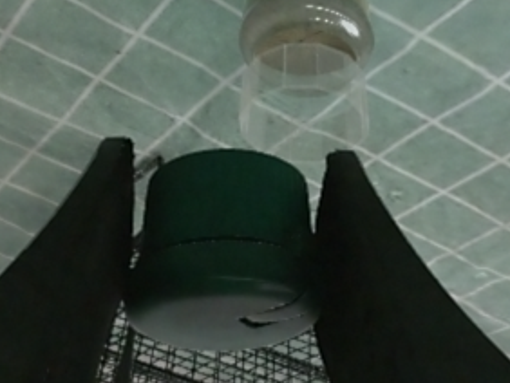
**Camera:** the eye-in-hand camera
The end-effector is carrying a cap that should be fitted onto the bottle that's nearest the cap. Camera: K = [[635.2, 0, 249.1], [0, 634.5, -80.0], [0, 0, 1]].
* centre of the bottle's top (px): (304, 127)
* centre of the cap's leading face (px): (227, 189)
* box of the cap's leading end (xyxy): [147, 147, 308, 225]
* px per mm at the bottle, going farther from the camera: 2.5
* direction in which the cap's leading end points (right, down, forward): [-0.01, -0.65, 0.76]
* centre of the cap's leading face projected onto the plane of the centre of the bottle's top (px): (236, 104)

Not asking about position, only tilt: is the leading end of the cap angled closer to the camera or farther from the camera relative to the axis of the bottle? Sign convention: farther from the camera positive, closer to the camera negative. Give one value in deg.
-4

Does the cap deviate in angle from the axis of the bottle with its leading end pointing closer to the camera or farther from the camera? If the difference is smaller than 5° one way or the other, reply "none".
none

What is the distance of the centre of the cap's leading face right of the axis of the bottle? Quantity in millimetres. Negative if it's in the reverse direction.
-16

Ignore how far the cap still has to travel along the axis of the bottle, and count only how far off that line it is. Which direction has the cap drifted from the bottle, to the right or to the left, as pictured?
It has drifted to the left.

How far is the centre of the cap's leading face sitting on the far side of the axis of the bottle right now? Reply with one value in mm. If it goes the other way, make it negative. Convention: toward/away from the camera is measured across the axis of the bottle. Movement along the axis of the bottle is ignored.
-7

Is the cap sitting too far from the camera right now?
No

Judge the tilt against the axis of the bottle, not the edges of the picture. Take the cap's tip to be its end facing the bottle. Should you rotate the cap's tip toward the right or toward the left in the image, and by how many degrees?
Toward the right, 5°

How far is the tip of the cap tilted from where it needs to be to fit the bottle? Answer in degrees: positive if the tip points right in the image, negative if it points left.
-5°
